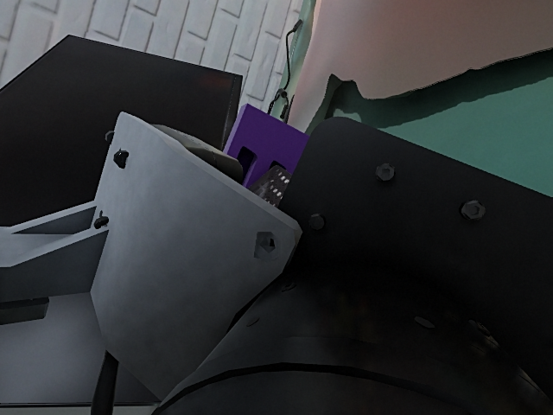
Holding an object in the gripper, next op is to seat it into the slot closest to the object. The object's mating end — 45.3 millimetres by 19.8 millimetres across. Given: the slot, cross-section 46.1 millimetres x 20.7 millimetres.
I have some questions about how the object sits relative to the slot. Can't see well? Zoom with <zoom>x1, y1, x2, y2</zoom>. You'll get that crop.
<zoom>220, 110, 320, 210</zoom>
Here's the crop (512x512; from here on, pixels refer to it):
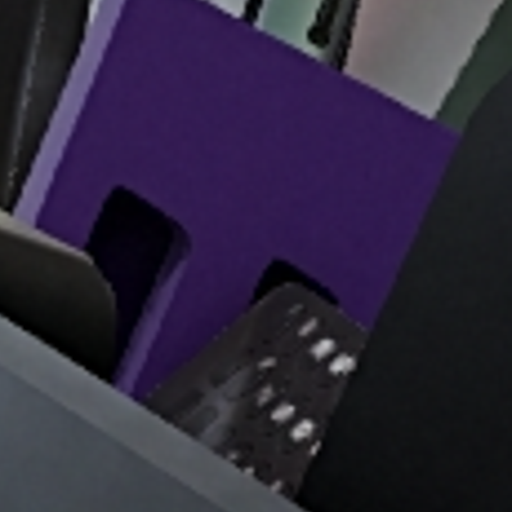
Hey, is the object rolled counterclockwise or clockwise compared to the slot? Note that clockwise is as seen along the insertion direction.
clockwise
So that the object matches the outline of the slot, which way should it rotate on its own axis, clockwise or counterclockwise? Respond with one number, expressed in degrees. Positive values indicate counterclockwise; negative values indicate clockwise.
28
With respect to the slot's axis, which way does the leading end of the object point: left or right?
left
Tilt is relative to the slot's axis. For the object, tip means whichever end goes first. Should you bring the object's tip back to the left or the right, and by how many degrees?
The right, 8°
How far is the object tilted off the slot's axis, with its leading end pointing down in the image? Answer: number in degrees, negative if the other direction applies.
-8
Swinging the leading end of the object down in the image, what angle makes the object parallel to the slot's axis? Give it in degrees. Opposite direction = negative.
8
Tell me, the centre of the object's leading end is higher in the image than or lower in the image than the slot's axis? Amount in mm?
1 mm higher
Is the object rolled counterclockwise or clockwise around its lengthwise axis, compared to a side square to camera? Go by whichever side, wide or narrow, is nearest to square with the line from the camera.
clockwise
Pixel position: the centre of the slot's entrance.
(269, 370)
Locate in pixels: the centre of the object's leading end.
(228, 372)
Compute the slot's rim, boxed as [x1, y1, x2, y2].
[191, 262, 341, 465]
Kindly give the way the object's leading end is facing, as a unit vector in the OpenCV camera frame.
[-0.40, -0.42, 0.82]
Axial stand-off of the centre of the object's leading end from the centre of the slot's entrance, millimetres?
Unclear at this size: probably 0 to 26 mm. A closer look would settle it.
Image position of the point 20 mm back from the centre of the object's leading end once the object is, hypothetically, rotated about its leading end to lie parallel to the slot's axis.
(251, 392)
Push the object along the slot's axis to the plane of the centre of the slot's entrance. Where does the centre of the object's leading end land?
(222, 367)
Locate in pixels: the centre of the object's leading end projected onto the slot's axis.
(276, 376)
